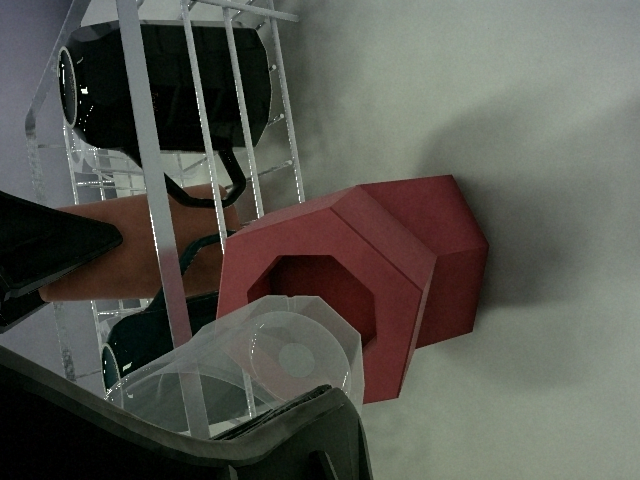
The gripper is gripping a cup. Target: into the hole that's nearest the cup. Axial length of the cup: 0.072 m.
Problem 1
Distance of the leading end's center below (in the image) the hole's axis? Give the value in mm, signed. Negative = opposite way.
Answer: 0
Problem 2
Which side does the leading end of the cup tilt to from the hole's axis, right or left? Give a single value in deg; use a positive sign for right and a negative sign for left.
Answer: 0
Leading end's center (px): (299, 356)
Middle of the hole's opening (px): (310, 318)
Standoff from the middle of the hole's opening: 32 mm
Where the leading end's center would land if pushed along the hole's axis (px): (325, 320)
